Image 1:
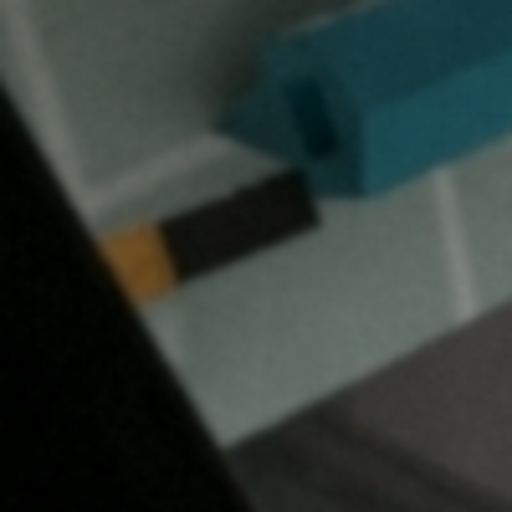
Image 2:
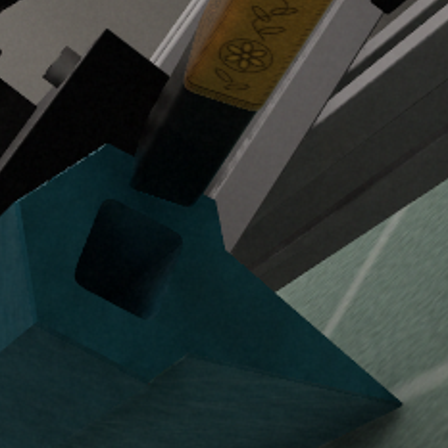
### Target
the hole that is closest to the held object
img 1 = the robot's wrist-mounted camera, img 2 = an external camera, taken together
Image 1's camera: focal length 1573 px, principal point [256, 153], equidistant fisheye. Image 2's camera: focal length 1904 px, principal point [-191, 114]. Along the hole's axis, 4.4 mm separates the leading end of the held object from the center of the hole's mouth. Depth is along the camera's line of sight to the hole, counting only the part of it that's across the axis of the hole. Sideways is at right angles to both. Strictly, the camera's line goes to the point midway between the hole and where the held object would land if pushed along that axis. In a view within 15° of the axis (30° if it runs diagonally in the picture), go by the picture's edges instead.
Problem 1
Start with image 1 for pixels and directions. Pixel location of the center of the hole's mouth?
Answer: [312, 120]

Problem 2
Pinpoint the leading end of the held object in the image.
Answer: [300, 198]

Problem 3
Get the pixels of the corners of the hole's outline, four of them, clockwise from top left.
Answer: [280, 82], [316, 76], [344, 159], [308, 161]

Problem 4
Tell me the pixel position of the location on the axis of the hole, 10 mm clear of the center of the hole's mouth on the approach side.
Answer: [224, 157]

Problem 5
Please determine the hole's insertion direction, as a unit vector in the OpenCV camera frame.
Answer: [0.83, -0.36, 0.43]

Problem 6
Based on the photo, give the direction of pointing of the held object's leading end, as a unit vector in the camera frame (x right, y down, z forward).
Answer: [0.76, -0.28, 0.59]

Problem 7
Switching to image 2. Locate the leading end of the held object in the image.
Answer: [168, 166]

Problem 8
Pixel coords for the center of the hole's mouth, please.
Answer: [129, 258]

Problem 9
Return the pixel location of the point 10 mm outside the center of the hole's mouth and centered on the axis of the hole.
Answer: [185, 213]

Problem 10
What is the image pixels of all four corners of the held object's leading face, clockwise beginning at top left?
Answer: [143, 119], [212, 141], [193, 213], [123, 191]

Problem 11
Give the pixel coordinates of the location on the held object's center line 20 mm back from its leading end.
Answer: [239, 48]

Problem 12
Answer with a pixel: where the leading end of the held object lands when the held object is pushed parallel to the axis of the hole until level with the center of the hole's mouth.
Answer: [144, 187]

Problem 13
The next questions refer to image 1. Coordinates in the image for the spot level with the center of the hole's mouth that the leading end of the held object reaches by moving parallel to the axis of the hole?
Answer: [338, 181]

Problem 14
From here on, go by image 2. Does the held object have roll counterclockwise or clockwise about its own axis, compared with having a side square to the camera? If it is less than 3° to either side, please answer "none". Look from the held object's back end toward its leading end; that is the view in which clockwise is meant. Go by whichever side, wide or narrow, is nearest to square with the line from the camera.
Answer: counterclockwise

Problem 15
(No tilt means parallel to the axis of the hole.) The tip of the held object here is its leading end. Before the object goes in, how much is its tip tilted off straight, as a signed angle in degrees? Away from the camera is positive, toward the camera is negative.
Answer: +8°

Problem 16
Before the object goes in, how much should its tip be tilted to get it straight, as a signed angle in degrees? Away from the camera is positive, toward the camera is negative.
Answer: -8°

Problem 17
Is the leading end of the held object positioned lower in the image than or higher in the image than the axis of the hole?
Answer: higher

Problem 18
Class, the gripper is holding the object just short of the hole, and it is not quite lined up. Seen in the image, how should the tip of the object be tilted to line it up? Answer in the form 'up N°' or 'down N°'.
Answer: up 8°

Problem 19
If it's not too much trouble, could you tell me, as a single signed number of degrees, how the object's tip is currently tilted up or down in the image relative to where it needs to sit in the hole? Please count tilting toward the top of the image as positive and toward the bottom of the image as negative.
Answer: -8°

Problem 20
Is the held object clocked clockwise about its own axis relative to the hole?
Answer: no

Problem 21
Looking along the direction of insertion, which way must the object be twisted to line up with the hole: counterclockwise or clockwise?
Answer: clockwise

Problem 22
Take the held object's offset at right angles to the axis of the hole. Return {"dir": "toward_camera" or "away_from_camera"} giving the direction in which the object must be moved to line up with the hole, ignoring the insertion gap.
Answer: {"dir": "toward_camera"}

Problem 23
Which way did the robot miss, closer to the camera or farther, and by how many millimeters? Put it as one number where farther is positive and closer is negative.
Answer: +5.4 mm
